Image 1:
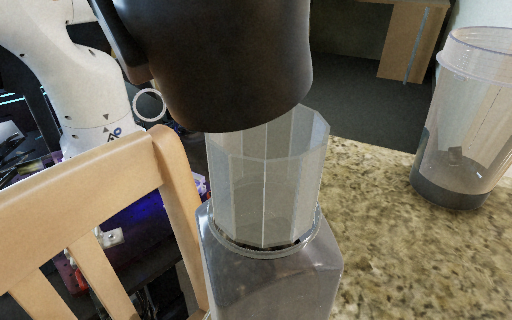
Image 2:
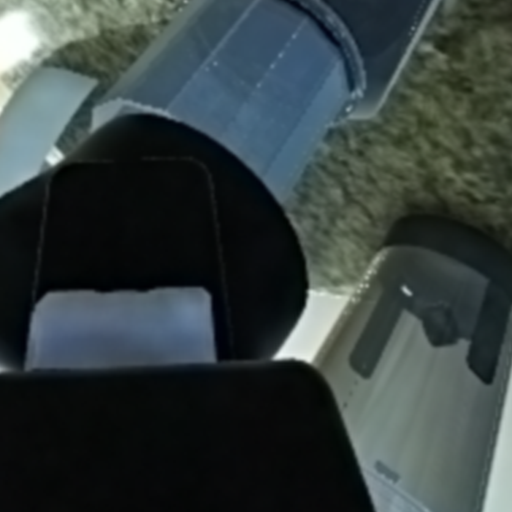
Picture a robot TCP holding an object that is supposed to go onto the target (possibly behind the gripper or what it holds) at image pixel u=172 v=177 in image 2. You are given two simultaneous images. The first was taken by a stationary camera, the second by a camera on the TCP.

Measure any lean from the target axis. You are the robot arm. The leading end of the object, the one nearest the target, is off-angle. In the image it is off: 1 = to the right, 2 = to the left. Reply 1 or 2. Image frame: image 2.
1

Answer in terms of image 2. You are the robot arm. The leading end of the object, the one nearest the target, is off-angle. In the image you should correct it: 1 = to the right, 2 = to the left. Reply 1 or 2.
2

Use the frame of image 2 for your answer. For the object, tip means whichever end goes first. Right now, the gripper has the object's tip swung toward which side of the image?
Right

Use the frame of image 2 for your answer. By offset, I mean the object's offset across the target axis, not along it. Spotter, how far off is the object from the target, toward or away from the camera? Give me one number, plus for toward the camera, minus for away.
+8.2 mm

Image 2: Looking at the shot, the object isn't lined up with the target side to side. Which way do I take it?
Left

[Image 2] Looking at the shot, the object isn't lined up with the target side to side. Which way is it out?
Right

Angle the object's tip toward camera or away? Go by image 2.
toward

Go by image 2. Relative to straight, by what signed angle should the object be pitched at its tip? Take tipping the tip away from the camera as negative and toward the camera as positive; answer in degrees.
+12.7°

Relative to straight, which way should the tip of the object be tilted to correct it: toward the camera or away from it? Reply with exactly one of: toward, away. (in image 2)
toward
